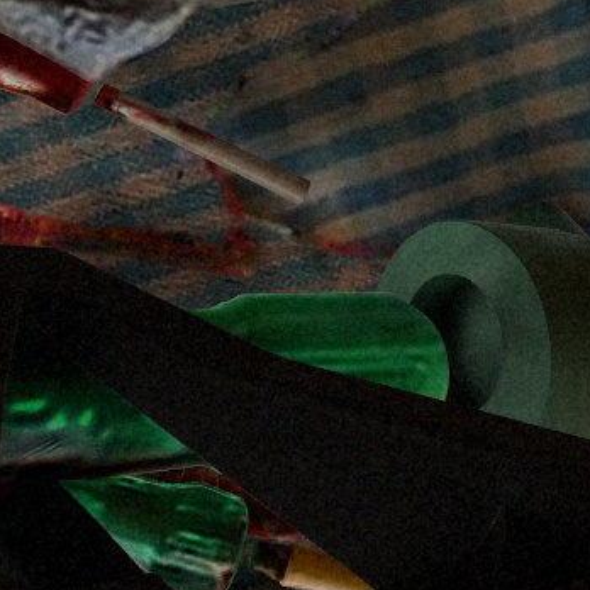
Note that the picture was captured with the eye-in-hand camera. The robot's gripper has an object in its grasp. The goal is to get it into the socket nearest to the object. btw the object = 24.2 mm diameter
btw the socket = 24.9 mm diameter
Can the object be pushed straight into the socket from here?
Not yet. Shift the object 3.4 mm up in the image and 4.8 mm away from the camera. Then guide it straight in.
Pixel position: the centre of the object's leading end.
x=413, y=366
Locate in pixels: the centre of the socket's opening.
x=449, y=343
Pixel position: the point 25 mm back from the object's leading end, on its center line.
x=290, y=378
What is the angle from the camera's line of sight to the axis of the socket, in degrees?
42
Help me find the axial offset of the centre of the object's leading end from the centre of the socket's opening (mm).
14.8
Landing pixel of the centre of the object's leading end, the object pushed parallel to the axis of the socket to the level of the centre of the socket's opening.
x=471, y=361
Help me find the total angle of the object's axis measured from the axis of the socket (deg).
0
